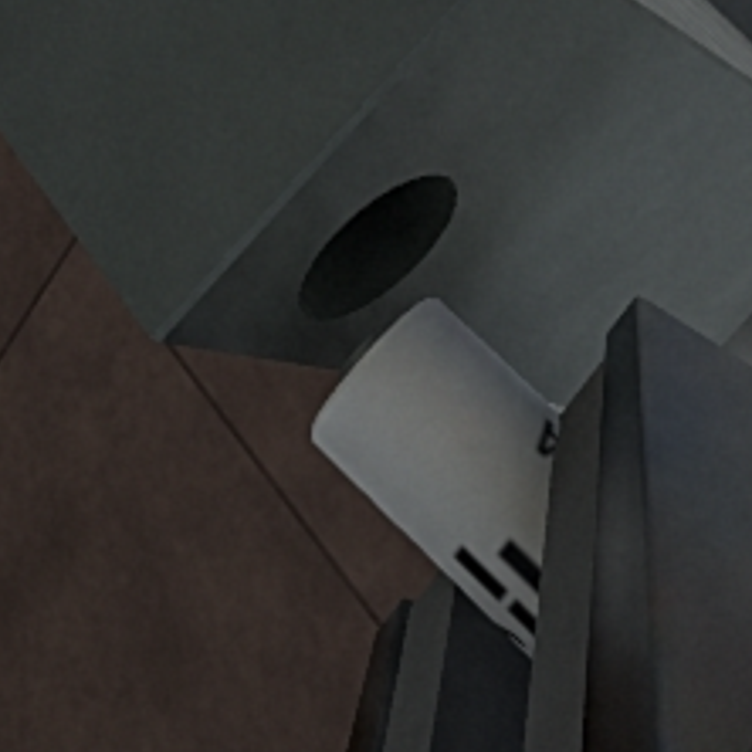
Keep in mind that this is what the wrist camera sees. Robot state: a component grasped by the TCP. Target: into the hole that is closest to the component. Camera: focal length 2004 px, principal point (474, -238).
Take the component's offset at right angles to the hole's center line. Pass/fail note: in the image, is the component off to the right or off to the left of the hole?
Off to the left
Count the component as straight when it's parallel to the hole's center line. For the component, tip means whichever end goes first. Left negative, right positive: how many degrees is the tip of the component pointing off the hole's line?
-7°
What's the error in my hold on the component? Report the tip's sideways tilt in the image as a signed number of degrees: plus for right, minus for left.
-7°
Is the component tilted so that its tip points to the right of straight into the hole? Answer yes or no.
no
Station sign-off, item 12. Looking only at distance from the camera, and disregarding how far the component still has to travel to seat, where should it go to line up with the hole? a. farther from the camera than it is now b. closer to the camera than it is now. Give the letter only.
b
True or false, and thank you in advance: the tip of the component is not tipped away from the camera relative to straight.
True
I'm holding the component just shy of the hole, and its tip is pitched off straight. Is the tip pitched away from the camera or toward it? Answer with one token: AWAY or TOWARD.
TOWARD
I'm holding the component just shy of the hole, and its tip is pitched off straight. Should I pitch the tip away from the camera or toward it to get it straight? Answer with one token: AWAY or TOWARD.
AWAY
